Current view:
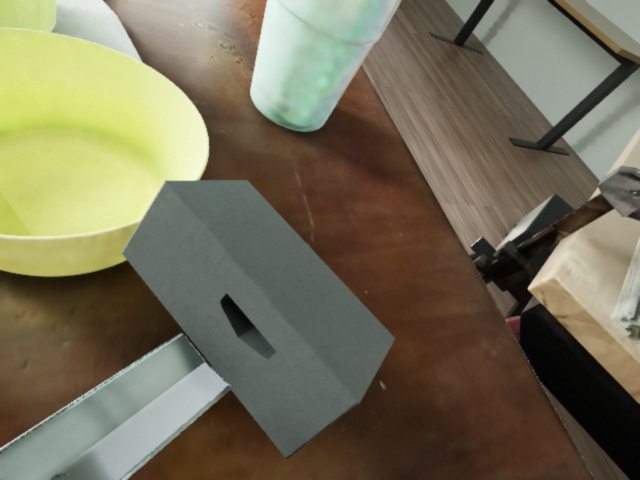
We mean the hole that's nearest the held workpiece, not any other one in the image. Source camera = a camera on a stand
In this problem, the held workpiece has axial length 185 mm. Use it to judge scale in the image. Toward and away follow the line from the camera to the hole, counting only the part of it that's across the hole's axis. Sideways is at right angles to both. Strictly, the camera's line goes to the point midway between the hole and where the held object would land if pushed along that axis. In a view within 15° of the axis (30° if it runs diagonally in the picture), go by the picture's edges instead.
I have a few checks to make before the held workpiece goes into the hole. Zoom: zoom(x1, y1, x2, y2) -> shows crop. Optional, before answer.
zoom(0, 100, 380, 480)
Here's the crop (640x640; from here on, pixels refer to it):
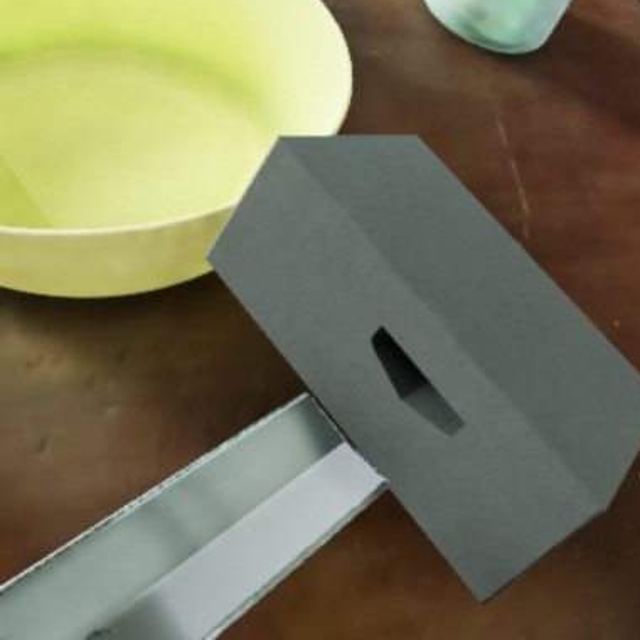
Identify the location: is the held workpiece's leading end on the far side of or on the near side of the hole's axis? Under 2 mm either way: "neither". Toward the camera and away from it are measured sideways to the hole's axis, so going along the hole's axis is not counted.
Far side
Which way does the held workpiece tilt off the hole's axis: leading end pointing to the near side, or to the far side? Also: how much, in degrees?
Far side, 11°
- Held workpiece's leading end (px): (345, 440)
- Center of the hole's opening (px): (412, 387)
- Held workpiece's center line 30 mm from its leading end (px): (181, 564)
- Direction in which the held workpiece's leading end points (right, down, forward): [0.23, -0.09, 0.97]
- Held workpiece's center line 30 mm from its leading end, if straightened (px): (142, 573)
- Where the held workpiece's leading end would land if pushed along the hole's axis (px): (406, 400)
